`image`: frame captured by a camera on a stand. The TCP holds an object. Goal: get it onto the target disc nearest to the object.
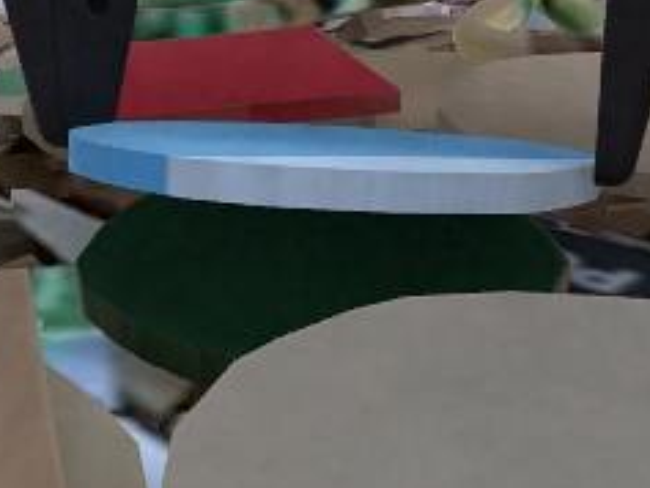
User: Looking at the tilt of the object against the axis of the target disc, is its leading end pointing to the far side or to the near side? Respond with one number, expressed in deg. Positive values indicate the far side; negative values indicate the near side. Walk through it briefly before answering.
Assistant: If it were straight, the object would be seen about 69° from end-on
It's seen about 84° from end-on
Its back end leans 84 - 69 = 15° to the far side, so its leading end points to the near side
Answer: -15
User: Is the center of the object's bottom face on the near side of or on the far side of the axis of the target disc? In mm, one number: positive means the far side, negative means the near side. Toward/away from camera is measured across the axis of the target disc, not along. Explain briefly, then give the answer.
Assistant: Leading end at (326, 176), target disc at (323, 247)
Gap along the axis ≈ 8.1 mm
Pushed straight on, it lands at (325, 245)
Its miss has a component of 2.6 px to the far side
Scale that way ≈ 3.7 px/mm
Offset = 2.6 / 3.7 = 0.7 mm
Answer: 0.7
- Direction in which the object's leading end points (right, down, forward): [-0.05, 0.99, 0.11]
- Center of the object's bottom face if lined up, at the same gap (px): (323, 178)
